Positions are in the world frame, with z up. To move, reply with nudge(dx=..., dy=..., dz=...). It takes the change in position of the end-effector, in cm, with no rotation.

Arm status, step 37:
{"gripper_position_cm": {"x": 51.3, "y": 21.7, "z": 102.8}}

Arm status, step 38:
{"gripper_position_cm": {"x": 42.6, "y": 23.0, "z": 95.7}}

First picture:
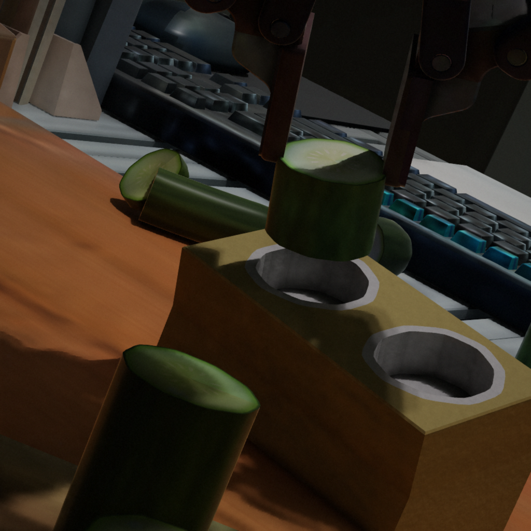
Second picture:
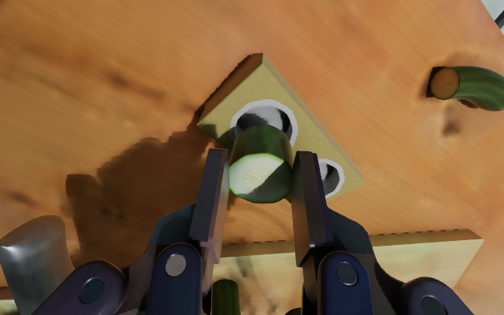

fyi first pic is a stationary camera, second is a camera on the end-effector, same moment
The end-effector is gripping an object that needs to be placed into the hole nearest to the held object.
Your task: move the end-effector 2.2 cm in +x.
nudge(dx=2.2, dy=0.0, dz=0.0)

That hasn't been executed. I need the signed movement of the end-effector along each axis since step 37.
{"x": -8.7, "y": 1.3, "z": -7.1}
